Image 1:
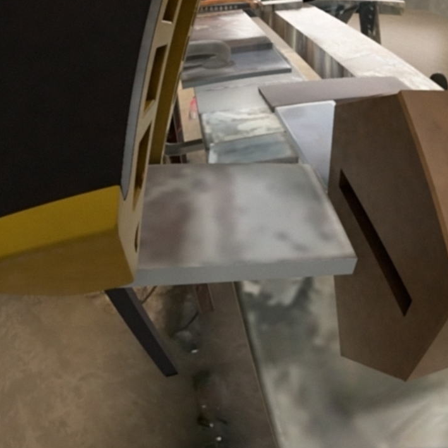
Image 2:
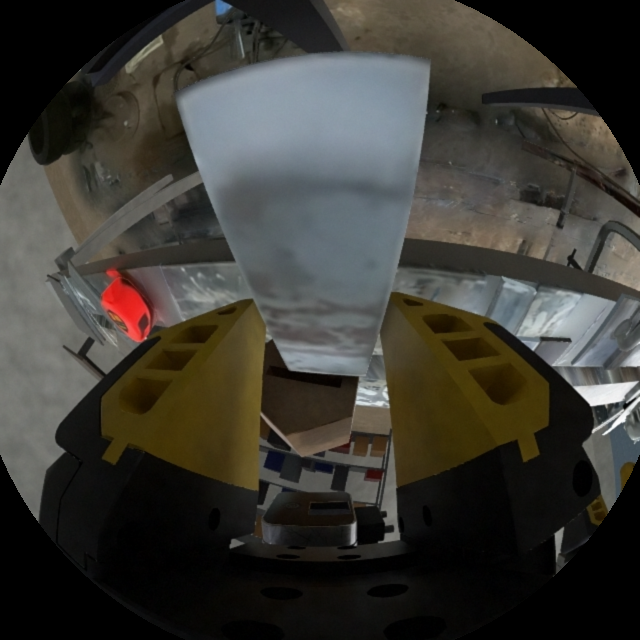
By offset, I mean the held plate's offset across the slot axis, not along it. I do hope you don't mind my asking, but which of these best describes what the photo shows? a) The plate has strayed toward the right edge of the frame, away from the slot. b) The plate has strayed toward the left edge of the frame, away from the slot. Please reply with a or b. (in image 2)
a

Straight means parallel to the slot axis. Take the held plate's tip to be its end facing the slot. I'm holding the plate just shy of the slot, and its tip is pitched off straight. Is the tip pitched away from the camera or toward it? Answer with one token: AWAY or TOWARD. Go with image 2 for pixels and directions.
AWAY

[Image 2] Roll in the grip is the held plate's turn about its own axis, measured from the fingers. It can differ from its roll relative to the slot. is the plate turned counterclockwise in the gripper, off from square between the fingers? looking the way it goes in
no

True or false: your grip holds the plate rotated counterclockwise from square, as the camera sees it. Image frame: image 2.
False

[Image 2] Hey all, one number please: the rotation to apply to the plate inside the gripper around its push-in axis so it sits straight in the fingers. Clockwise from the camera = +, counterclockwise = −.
-7°

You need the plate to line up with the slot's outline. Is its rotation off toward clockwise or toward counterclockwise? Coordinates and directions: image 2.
It's off toward counterclockwise.

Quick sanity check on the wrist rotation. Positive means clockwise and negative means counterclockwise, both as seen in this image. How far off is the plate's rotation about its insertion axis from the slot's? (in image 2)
-6°

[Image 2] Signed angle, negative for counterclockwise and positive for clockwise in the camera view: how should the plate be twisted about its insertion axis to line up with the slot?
6°
